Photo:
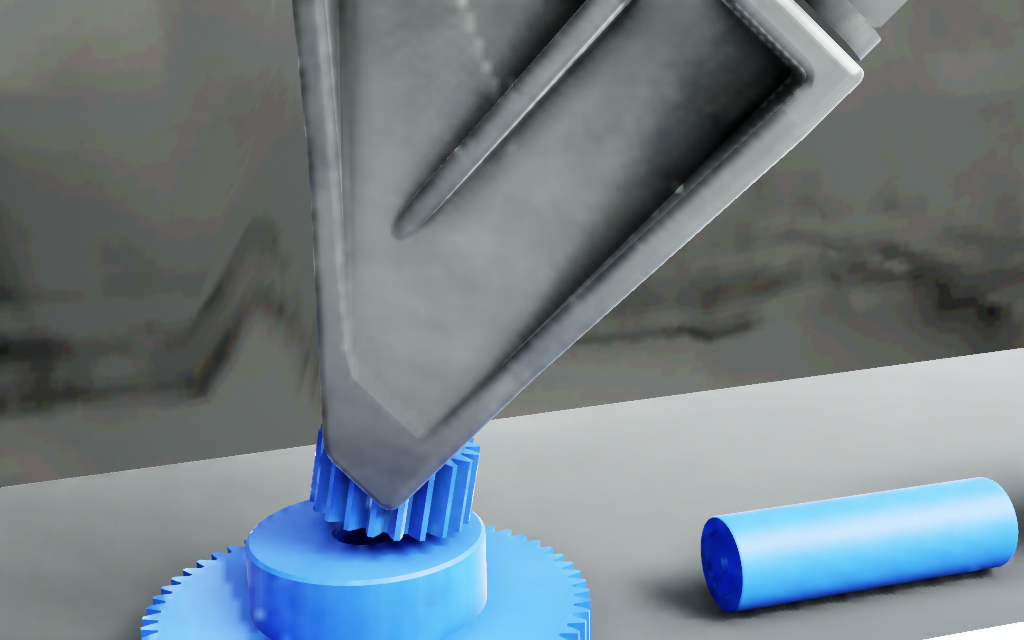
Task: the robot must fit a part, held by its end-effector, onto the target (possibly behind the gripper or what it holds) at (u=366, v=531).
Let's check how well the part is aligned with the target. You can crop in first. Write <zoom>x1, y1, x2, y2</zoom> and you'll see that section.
<zoom>130, 100, 670, 640</zoom>
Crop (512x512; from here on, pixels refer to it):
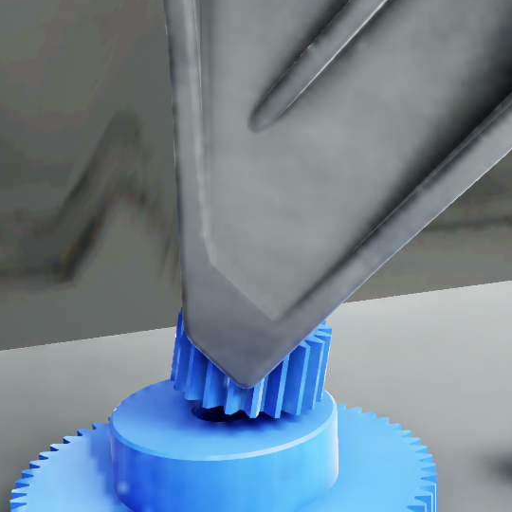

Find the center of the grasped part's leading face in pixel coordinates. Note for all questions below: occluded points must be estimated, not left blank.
(246, 385)

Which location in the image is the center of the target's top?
(224, 408)

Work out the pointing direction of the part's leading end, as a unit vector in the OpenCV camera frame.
[-0.16, 0.96, 0.23]

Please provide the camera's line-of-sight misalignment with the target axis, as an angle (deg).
68°

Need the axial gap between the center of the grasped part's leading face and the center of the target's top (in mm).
3.9 mm

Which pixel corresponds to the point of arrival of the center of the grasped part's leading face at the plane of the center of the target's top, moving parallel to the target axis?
(247, 410)

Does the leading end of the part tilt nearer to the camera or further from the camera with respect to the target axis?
further

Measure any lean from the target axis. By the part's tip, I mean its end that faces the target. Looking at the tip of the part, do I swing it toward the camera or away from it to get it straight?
Toward

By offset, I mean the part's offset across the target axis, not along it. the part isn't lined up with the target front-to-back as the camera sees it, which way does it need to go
back, away from the camera

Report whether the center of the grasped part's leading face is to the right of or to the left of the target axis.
right

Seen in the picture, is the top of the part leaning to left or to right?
right

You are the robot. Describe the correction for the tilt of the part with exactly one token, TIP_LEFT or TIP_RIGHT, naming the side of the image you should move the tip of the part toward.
TIP_RIGHT

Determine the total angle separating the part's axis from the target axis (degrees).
10°
